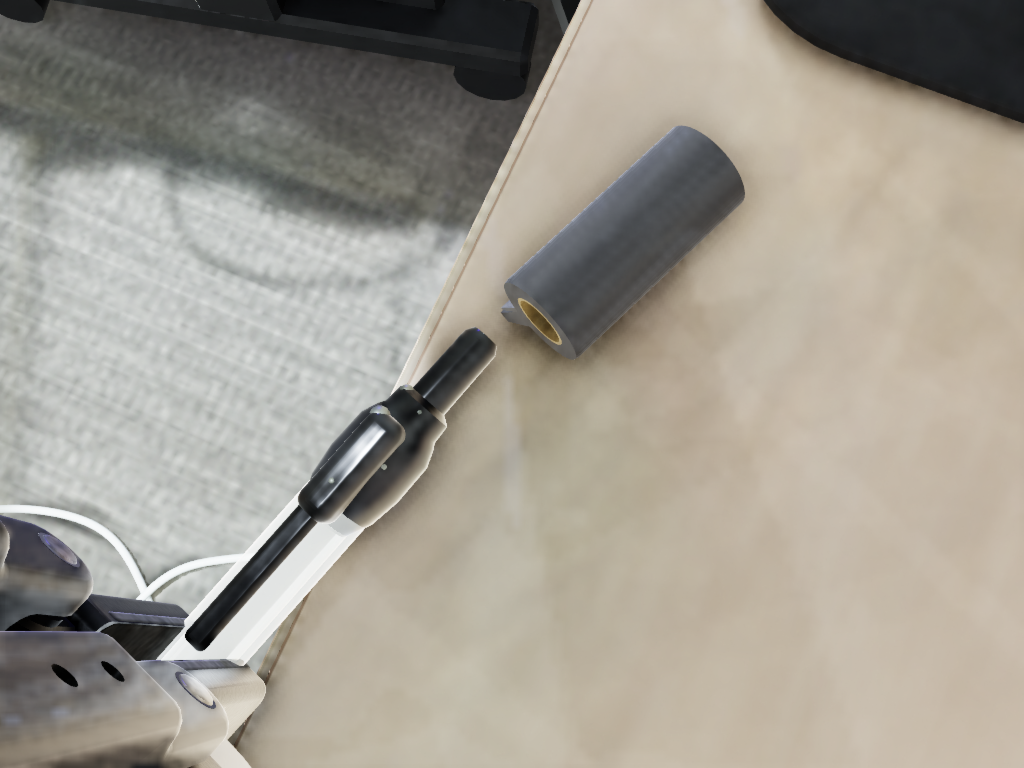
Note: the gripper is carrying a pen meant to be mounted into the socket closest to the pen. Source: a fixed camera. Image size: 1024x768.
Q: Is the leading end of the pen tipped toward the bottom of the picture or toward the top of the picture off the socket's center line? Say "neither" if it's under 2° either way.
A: Up
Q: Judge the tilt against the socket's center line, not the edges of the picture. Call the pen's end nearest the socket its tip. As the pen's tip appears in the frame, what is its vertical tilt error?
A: Tip tilted up
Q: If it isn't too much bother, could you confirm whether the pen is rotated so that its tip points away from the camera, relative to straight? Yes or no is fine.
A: No
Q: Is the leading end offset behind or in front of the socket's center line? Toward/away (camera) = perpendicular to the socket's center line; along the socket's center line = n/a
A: Behind
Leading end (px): (486, 335)
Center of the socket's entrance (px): (539, 321)
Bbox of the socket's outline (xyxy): [520, 300, 559, 342]
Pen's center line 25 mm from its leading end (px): (374, 462)
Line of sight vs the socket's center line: 78°
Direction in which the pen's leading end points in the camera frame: [0.66, -0.75, 0.05]
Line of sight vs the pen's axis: 86°
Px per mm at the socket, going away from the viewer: 1.5
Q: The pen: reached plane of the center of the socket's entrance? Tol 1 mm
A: No
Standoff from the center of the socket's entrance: 7 mm
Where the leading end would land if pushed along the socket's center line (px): (519, 305)
